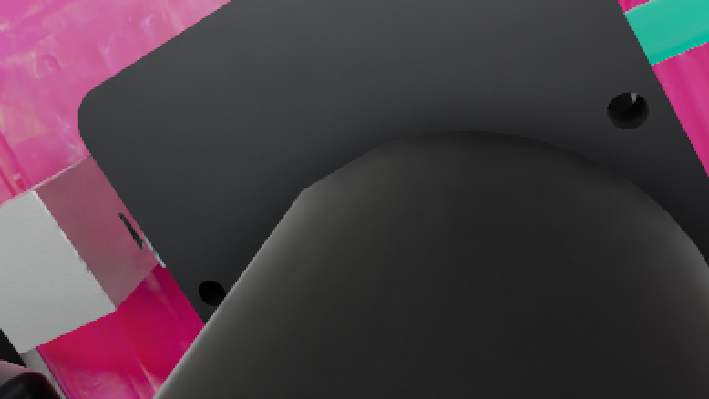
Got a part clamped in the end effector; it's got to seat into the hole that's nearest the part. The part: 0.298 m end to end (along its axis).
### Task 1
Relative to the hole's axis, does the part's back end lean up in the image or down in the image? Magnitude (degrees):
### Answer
down, 1°
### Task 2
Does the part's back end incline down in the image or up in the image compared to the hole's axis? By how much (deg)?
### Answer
down, 1°
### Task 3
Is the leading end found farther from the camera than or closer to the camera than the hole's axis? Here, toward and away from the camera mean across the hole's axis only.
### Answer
closer
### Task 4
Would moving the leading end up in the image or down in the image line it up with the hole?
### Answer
up
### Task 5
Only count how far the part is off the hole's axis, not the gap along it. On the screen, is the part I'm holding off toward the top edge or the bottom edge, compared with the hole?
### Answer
bottom
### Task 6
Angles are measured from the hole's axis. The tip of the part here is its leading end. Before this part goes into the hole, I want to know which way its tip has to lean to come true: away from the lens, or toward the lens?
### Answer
Toward the lens
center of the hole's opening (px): [131, 230]
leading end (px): [152, 251]
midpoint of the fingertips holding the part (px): [493, 99]
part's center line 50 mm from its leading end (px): [244, 210]
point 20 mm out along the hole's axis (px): [170, 211]
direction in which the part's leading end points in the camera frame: [-0.81, 0.41, 0.42]
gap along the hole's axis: 7 mm
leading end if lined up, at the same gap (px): [144, 223]
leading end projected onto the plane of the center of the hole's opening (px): [138, 258]
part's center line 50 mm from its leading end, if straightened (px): [256, 201]
